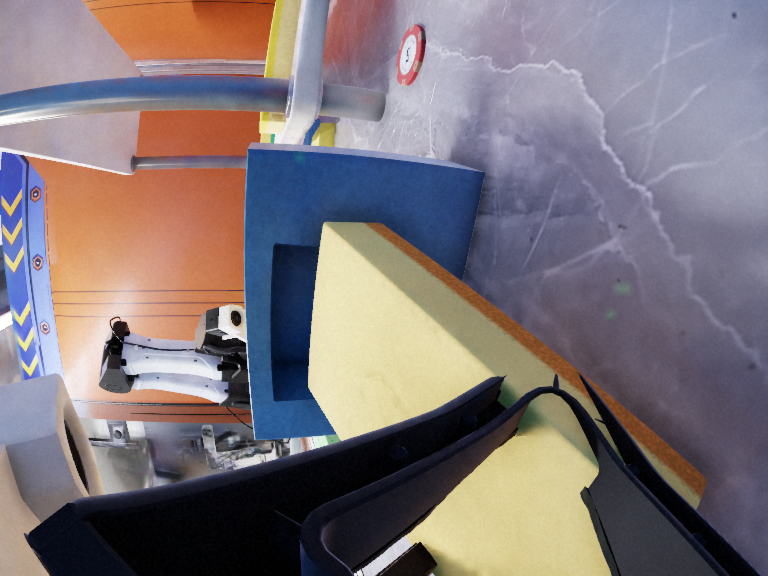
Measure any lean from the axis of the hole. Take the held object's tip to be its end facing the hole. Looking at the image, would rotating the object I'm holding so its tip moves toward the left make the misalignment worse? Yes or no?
Yes
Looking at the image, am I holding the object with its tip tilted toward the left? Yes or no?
Yes
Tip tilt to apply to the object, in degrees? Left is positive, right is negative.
-12°
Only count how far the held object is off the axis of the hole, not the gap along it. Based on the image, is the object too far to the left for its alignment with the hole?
No
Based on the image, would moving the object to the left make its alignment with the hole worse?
No
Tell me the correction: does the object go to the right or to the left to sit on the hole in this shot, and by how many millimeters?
To the left, 16.0 millimeters
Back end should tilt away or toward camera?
toward
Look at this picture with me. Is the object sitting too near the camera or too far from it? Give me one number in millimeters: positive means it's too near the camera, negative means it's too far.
+8.0 mm
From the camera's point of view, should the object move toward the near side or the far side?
Toward the far side.
